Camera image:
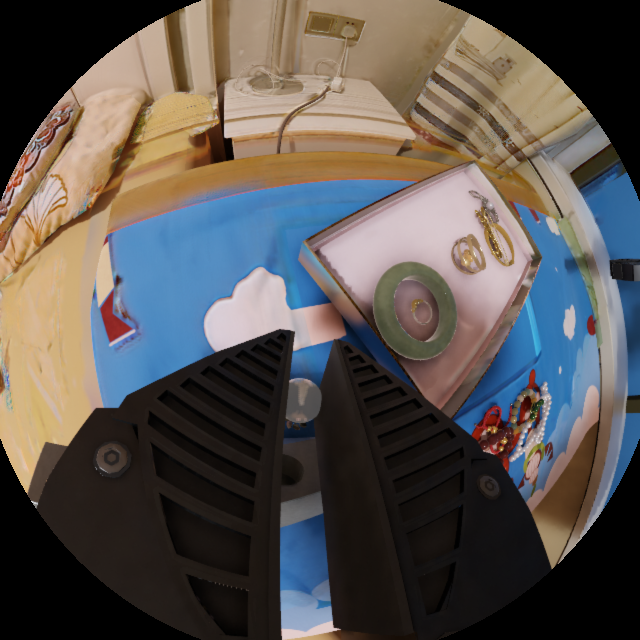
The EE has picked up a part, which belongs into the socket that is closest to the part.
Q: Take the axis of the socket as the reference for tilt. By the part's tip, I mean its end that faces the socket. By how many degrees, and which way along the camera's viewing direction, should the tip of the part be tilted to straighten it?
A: 20° toward the camera

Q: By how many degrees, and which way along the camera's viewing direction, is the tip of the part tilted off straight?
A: 20° away from the camera

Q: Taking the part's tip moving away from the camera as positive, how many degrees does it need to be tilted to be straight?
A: -20°
